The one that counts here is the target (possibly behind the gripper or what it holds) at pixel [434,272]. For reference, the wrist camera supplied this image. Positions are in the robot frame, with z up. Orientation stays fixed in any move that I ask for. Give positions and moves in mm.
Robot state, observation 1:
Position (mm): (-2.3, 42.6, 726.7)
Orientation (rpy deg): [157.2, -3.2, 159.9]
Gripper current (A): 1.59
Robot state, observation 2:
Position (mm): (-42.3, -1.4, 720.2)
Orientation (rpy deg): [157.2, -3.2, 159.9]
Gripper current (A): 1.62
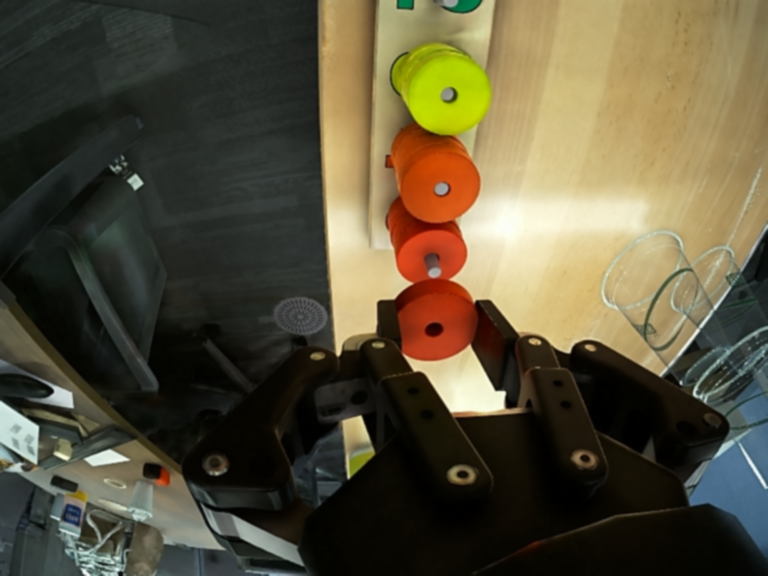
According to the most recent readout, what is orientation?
[157.2, -3.2, 159.9]
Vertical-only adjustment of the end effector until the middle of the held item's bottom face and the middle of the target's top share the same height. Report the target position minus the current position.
(0.0, 0.0, -29.8)
